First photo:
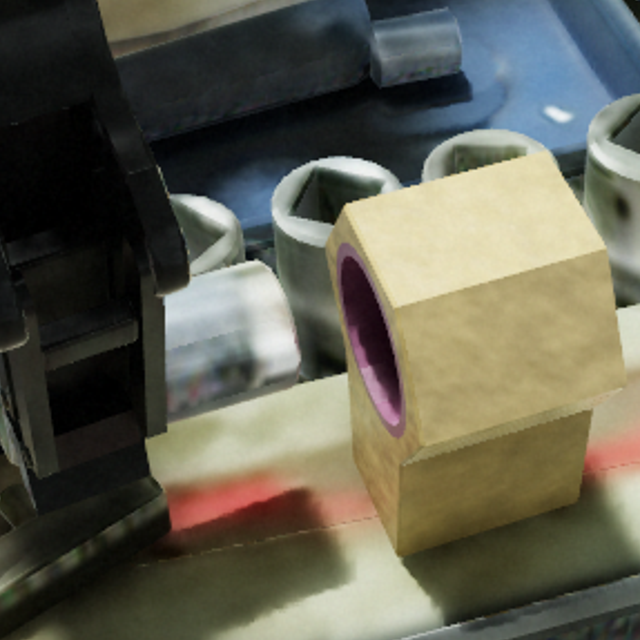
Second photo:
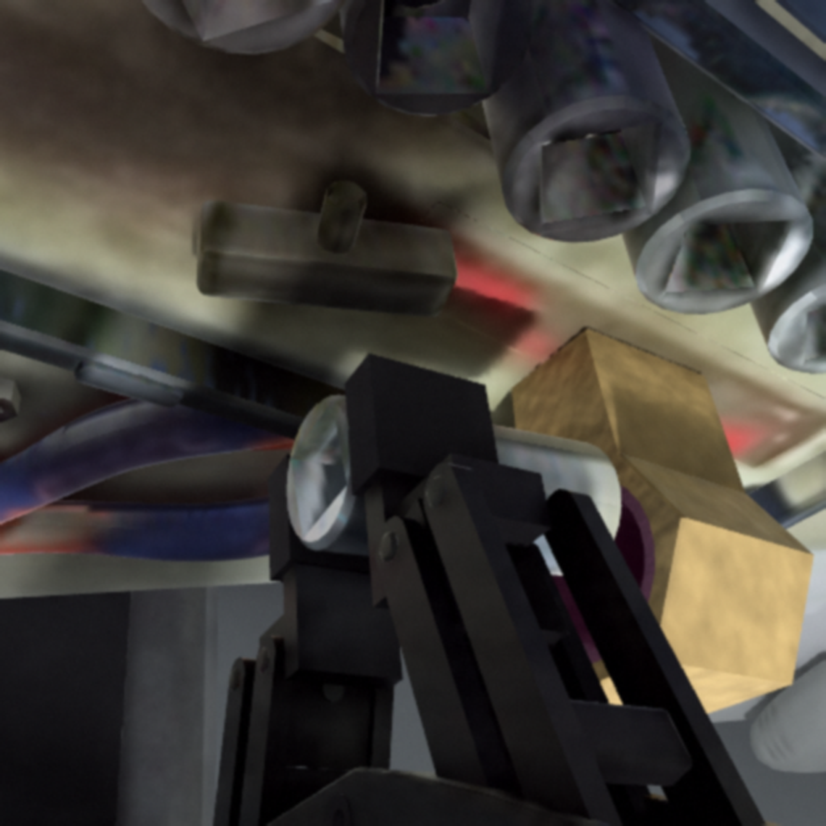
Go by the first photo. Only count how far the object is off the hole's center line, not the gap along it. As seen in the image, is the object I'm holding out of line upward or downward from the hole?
upward
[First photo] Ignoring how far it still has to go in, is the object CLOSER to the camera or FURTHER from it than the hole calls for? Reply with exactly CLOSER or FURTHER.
FURTHER
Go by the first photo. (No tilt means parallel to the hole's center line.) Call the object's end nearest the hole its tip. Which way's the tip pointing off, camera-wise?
Away from the camera.
